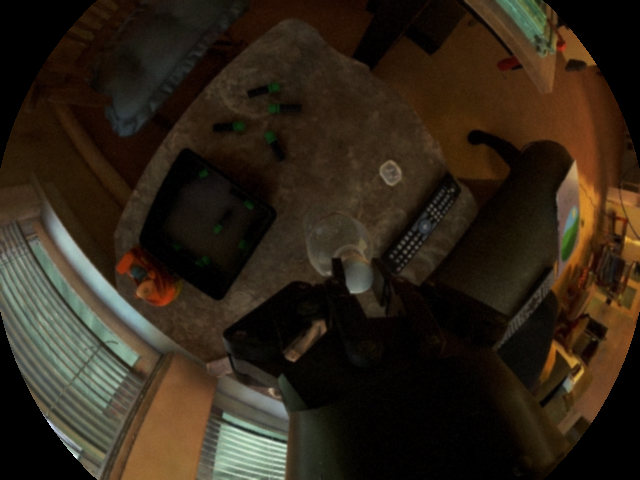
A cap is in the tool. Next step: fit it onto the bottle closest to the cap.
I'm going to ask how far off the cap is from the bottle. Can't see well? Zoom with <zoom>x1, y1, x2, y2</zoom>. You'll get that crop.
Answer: <zoom>300, 220, 400, 320</zoom>
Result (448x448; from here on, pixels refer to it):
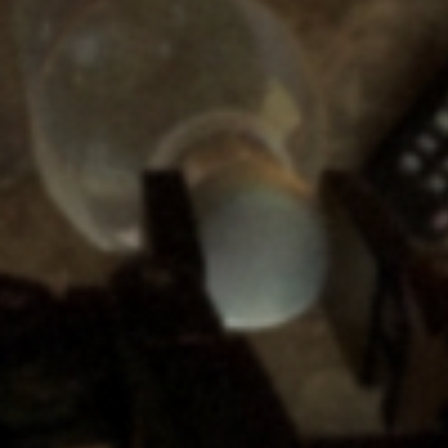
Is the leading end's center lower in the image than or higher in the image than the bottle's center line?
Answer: lower
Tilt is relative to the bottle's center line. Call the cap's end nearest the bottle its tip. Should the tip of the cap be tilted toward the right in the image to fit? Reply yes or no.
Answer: no
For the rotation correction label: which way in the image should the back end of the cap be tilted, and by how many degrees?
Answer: Right, 6°
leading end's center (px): (246,235)
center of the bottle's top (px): (239,211)
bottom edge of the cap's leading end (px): (242,306)
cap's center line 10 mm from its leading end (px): (256,257)
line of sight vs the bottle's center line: 26 degrees
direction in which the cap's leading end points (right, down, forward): [-0.01, -0.22, 0.98]
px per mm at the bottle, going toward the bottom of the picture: 5.4
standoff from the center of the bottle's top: 3 mm
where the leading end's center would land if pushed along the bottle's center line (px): (242,229)
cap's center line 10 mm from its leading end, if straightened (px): (262,259)
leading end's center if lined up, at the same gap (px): (243,217)
